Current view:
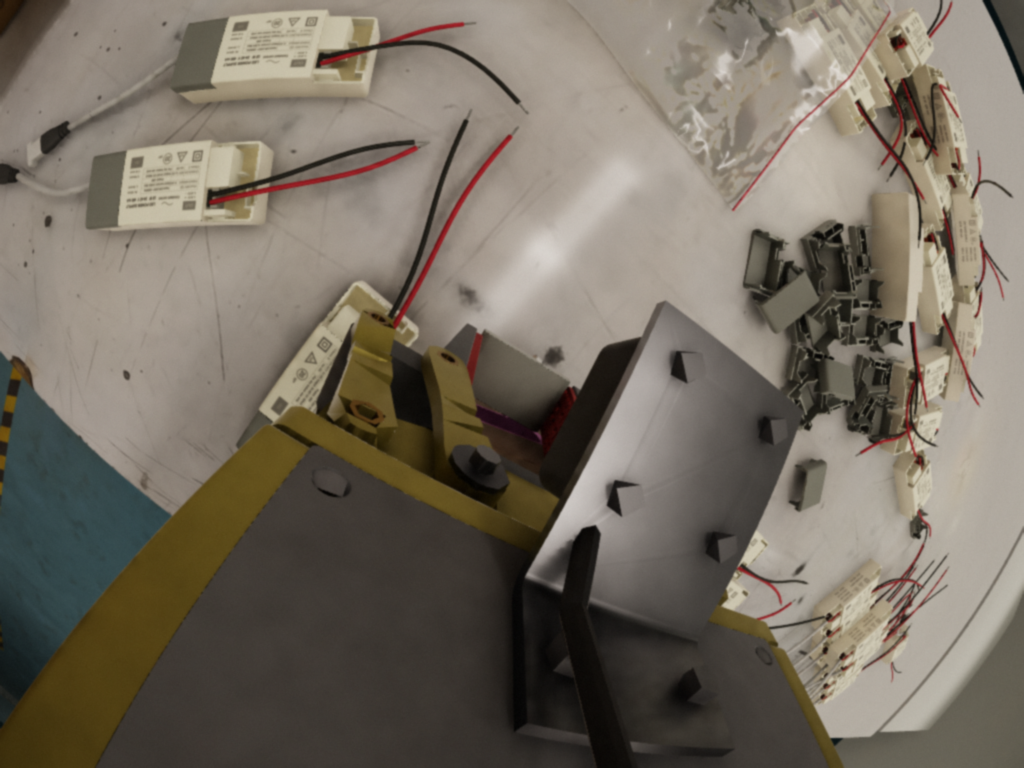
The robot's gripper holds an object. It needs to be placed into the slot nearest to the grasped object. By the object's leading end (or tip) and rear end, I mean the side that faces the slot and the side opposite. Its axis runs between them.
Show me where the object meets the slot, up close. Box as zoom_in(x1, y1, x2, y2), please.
zoom_in(410, 290, 600, 480)
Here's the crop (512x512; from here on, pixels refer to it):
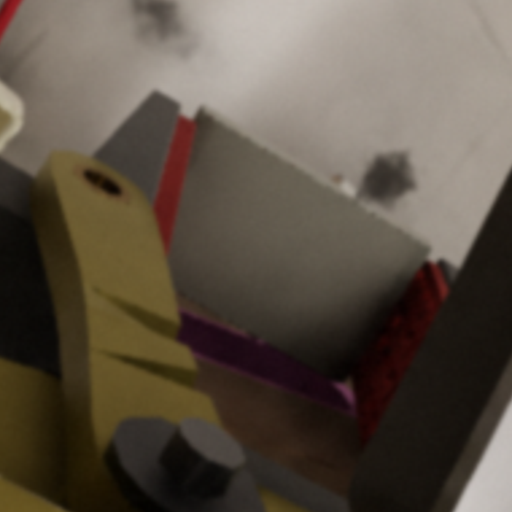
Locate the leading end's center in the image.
(232, 307)
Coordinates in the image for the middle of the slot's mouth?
(217, 342)
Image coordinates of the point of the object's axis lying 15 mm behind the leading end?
(283, 225)
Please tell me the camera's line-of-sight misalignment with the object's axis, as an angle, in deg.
75
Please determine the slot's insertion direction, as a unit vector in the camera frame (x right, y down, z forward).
[-0.42, 0.89, 0.15]
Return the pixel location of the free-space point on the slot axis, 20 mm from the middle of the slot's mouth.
(271, 228)
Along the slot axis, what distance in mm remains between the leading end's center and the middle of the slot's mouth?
6.7 mm
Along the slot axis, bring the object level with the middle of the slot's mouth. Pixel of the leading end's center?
(214, 346)
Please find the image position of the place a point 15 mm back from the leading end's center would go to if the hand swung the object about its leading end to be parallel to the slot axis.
(273, 219)
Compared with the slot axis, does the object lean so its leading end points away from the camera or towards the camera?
Away
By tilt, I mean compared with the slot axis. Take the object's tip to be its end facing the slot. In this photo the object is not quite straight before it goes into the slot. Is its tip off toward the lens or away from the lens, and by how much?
Away from the lens, 3°
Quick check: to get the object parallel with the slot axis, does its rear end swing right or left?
Left
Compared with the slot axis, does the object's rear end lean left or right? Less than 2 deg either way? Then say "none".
Right
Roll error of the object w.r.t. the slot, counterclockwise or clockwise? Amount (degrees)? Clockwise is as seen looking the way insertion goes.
10 deg clockwise
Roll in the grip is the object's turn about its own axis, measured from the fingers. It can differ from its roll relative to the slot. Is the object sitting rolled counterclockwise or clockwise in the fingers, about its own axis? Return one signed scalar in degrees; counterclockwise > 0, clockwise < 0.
-3
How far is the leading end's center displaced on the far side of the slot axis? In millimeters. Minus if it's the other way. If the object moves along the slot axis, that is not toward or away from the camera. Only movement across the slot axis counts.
-2.9
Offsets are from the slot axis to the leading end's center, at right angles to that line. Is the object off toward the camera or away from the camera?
toward the camera
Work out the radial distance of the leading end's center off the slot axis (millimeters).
2.9
